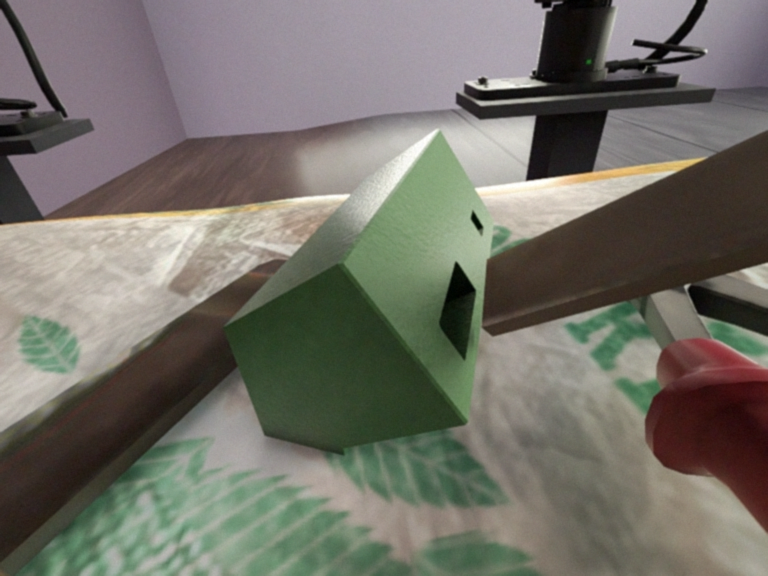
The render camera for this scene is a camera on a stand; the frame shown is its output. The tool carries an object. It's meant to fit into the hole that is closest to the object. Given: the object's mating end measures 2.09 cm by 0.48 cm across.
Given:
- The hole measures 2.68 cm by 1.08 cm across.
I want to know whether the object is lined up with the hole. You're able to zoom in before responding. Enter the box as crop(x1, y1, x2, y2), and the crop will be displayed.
crop(308, 116, 768, 576)
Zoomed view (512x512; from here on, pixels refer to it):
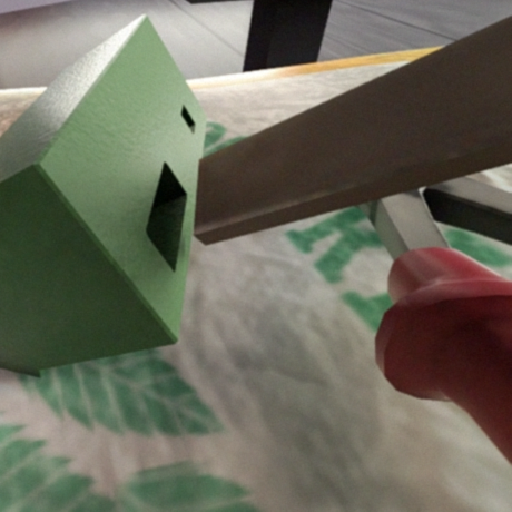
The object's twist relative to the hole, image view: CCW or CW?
CCW
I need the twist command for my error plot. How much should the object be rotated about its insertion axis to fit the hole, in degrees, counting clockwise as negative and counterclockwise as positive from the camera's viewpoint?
-15°
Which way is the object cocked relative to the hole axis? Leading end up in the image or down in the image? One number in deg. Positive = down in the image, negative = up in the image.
0
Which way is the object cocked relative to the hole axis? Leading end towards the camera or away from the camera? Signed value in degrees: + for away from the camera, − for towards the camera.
11
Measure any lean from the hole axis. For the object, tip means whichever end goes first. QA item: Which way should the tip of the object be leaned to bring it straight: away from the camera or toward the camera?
The tip should be leaned 11° toward the camera.
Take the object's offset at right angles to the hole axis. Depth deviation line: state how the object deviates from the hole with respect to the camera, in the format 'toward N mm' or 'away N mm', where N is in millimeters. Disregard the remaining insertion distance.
away 6 mm
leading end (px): x=200, y=200
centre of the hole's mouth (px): x=169, y=210
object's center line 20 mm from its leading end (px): x=291, y=165
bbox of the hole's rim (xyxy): [144, 159, 187, 273]
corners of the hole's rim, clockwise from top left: x=164, y=159, x=187, y=194, x=174, y=273, x=144, y=232
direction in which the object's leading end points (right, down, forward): [-0.65, 0.33, 0.69]
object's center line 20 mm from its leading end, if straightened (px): x=296, y=163
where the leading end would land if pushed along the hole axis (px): x=178, y=208
